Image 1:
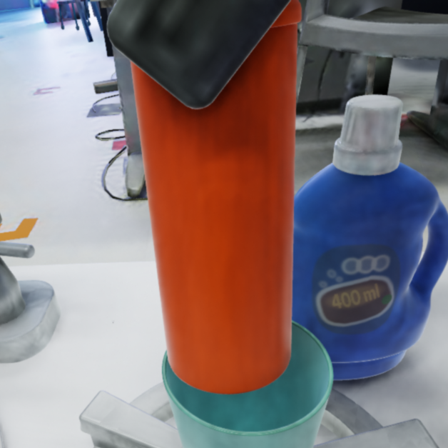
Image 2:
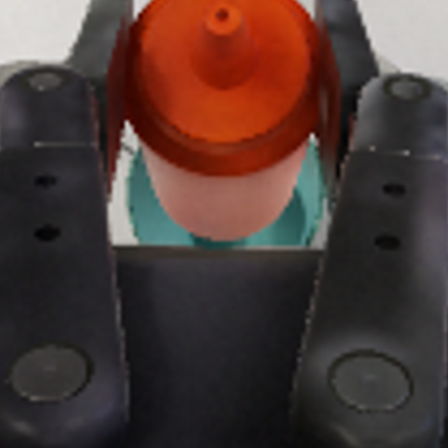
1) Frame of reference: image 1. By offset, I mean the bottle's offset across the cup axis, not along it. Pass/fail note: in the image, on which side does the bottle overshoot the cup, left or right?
Left
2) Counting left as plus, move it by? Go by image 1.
-4.8 mm
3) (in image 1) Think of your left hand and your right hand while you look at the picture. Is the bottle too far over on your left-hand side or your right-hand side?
It's too far over on the left-hand side.
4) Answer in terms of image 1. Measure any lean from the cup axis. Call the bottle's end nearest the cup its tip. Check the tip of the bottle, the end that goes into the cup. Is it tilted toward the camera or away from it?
Toward the camera
